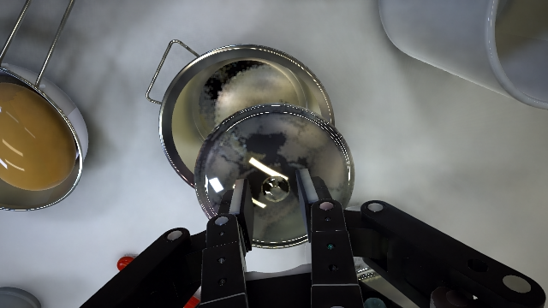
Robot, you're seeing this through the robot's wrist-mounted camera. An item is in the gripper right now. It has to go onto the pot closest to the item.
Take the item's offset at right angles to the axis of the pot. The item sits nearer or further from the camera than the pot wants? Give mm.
Further, 24.9 mm.
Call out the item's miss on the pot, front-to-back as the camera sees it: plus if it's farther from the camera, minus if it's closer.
+24.9 mm
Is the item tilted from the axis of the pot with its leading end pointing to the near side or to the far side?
Far side
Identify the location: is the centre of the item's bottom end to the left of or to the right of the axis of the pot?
Right
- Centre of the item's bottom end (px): (275, 181)
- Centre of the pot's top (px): (248, 135)
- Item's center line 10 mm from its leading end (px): (275, 189)
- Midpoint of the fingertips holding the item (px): (274, 188)
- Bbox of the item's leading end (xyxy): [194, 102, 353, 247]
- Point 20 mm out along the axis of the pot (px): (247, 151)
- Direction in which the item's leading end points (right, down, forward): [-0.04, -0.35, 0.94]
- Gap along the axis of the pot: 11.0 mm
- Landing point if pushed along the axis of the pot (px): (273, 171)
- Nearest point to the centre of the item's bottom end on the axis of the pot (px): (248, 143)
